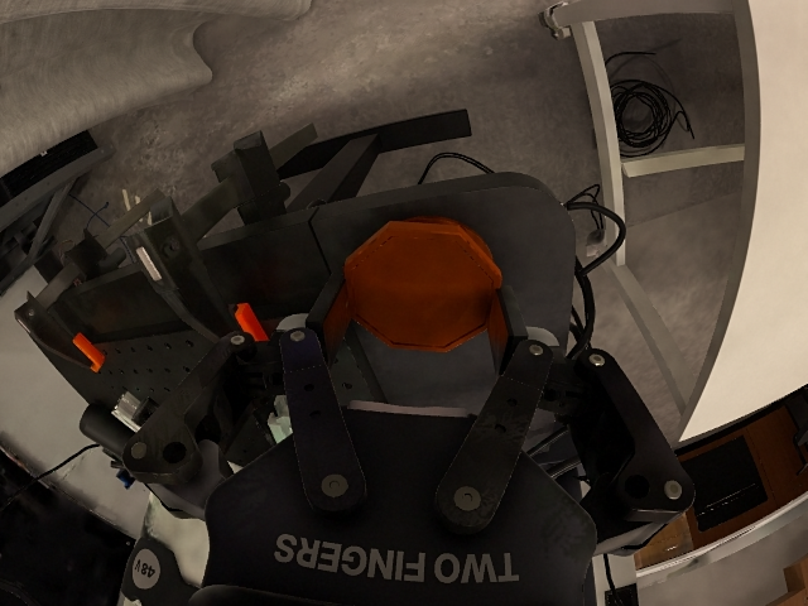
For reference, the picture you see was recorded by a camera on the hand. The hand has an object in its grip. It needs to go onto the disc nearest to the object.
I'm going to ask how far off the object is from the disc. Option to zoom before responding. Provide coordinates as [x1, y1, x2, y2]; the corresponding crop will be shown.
[250, 150, 550, 450]
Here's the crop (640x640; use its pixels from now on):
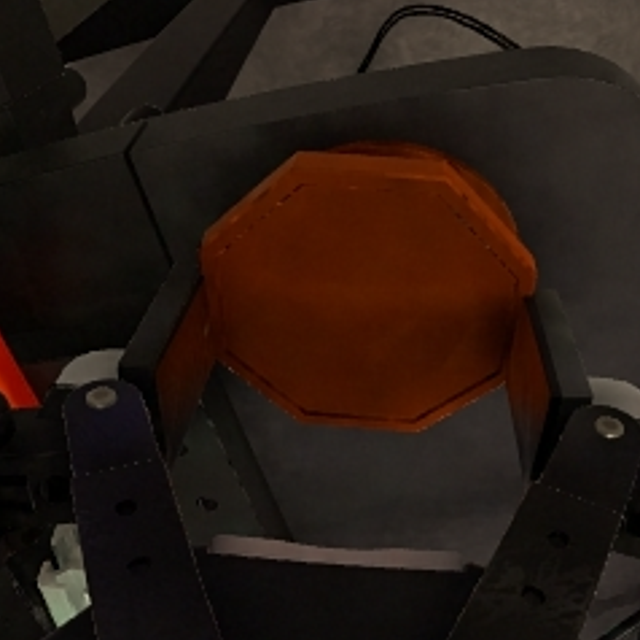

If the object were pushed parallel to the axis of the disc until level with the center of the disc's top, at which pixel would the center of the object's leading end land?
(370, 229)

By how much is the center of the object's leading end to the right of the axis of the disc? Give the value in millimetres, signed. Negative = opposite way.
-4

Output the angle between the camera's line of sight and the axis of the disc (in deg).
35.2

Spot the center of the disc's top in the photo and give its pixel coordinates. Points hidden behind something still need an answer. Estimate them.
(383, 274)

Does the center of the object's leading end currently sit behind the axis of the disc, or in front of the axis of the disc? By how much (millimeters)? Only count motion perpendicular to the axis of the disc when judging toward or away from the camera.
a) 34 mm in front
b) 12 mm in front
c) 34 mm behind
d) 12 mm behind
b

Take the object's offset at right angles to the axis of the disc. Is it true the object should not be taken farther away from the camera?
No

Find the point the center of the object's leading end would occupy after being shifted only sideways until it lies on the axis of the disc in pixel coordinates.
(380, 343)

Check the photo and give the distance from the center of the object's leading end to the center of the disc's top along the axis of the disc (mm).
25

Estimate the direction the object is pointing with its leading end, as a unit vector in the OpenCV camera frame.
[0.09, -0.63, 0.77]

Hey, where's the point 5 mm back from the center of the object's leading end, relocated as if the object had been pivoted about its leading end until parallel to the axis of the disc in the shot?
(365, 311)

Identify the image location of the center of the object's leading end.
(366, 296)
